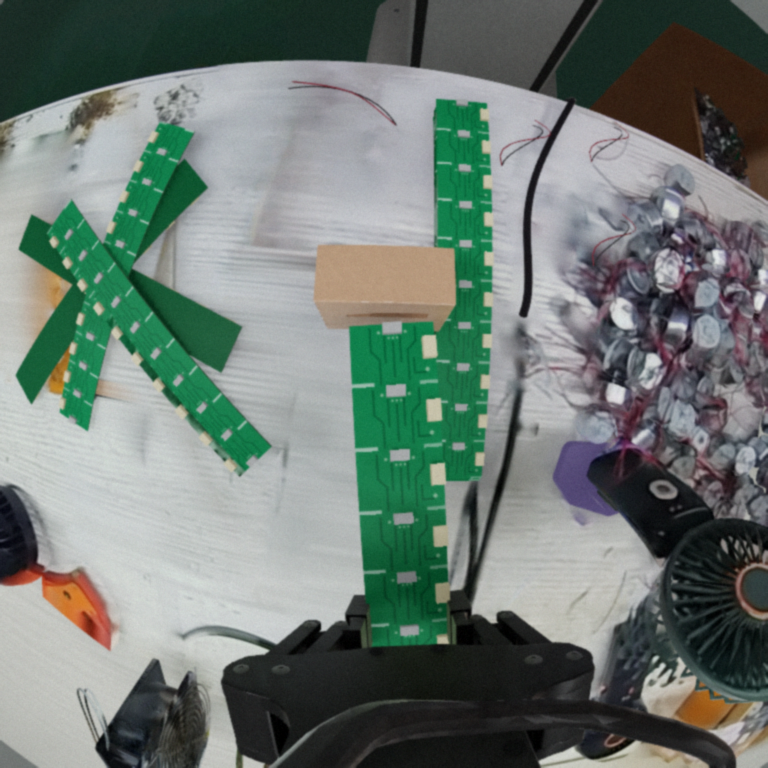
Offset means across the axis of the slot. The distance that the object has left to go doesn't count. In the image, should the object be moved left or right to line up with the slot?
Left
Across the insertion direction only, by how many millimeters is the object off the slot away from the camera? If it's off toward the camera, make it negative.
-18.9 mm
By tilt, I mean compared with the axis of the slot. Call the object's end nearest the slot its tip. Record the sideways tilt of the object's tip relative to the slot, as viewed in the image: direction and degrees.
Left, 5°
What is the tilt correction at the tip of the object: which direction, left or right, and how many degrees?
Right, 5°
